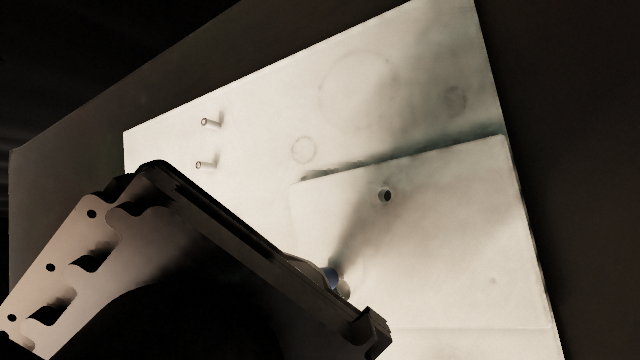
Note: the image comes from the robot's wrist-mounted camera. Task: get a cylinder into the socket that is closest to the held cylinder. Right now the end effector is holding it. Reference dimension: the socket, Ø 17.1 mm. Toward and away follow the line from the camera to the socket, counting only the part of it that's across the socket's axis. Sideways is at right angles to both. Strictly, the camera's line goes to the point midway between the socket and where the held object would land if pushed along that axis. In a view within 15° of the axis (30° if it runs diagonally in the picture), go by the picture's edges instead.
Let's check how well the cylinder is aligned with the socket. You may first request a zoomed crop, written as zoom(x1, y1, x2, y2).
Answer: zoom(280, 230, 380, 330)
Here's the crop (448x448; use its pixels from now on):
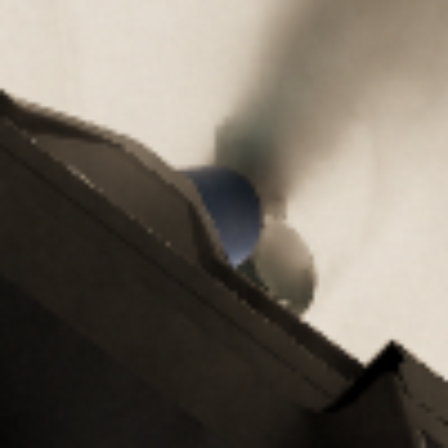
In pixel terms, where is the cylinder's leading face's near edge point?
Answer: (259, 195)
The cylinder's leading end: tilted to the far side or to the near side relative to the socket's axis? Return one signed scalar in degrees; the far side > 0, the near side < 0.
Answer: 7
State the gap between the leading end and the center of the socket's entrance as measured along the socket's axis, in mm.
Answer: 2.5 mm
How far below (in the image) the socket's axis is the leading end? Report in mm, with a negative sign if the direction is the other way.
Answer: -10.5
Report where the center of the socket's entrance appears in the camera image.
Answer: (264, 272)
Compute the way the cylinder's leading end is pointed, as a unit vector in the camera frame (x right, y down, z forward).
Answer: [0.41, 0.22, 0.89]
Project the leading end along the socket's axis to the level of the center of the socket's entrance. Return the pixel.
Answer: (224, 213)
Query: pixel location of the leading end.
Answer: (217, 217)
